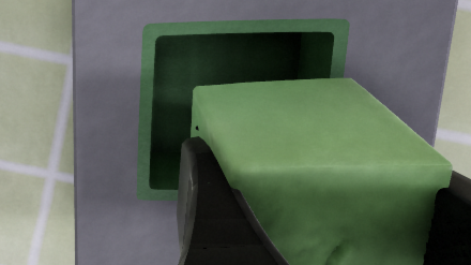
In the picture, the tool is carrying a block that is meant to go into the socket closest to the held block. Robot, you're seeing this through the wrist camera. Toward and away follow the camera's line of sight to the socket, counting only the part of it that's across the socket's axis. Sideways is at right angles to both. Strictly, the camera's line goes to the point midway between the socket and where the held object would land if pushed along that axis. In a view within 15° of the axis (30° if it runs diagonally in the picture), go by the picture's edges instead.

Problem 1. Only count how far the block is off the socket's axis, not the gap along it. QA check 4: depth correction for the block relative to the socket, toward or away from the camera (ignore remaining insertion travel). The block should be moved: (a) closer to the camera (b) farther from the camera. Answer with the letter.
a
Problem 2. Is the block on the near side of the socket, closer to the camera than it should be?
No
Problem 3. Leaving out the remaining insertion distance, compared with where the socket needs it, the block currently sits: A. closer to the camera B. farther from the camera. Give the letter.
B
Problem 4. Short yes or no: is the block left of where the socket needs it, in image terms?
No
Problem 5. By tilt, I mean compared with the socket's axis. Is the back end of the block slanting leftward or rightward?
It slants rightward.
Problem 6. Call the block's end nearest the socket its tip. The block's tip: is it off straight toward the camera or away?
Toward, by 3.7°.
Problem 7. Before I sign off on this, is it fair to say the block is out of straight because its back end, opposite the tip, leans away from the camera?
Yes
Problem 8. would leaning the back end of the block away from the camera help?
no
